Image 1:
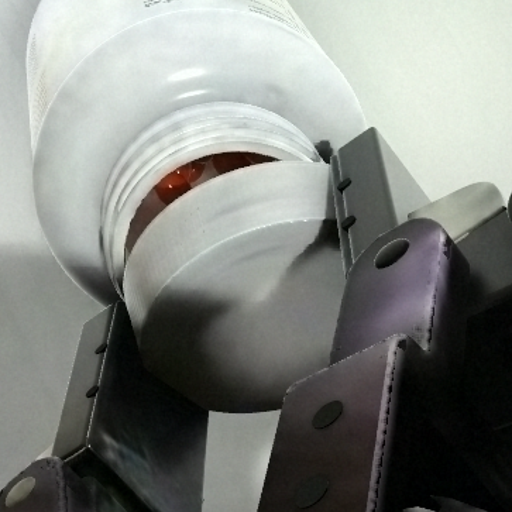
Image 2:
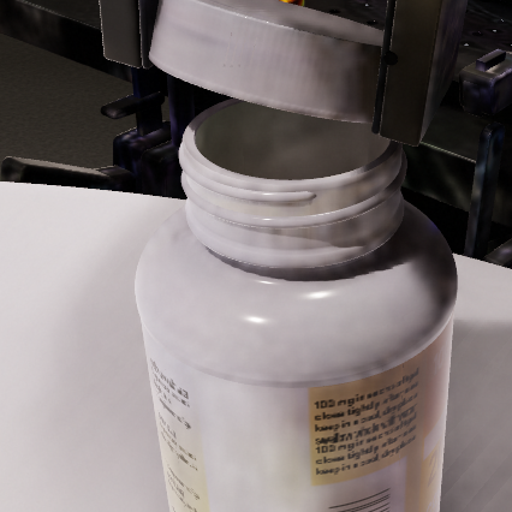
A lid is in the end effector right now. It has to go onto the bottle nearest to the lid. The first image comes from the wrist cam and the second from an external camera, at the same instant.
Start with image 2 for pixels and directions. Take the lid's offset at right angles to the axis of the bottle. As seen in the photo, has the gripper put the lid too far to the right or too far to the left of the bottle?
It has put it too far to the left.
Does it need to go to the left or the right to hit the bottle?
right
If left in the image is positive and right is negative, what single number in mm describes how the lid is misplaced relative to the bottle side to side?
+2 mm
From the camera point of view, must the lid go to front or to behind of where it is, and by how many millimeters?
To front, 3 mm
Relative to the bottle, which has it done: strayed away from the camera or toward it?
away
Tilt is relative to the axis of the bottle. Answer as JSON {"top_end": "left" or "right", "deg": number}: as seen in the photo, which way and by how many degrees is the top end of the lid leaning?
{"top_end": "right", "deg": 14}
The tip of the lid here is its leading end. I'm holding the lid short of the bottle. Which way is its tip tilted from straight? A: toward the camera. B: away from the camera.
A
